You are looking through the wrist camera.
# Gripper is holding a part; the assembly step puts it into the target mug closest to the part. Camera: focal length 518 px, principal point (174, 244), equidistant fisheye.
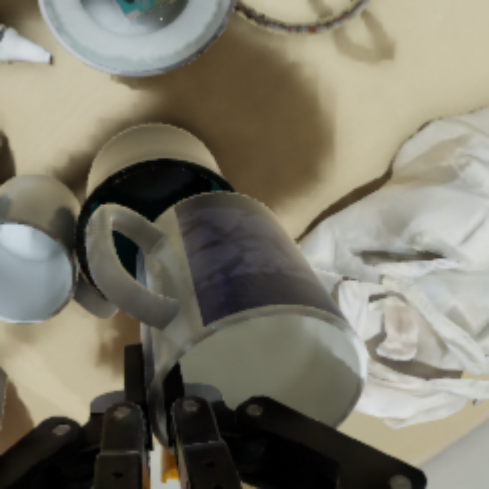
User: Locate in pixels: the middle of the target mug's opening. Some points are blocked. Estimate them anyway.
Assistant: (163, 244)
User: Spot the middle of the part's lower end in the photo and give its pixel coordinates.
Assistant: (213, 263)
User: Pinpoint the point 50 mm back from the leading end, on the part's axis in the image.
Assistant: (235, 325)
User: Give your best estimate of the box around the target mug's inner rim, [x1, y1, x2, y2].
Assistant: [82, 168, 242, 309]
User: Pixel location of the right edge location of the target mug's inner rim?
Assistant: (242, 226)
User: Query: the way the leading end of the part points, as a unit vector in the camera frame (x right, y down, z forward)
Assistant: [-0.11, -0.47, 0.88]
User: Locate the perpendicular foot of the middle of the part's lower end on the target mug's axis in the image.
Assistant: (171, 295)
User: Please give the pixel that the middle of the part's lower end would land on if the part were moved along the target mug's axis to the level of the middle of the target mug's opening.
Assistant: (199, 215)
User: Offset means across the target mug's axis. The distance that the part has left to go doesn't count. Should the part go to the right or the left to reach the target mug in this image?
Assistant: The left
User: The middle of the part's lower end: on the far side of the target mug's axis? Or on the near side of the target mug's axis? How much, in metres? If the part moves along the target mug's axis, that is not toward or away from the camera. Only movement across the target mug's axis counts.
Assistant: Near side, 0.013 m
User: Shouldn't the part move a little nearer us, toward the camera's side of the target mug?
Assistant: No
